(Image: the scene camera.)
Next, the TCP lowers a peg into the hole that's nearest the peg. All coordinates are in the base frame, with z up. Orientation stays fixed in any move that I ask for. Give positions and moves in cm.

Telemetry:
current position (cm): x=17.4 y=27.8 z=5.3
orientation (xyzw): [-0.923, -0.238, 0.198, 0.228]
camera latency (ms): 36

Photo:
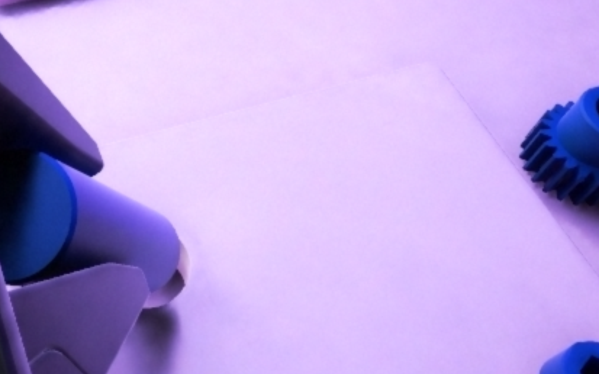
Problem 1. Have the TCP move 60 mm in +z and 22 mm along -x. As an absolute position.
x=15.2 y=27.8 z=11.3
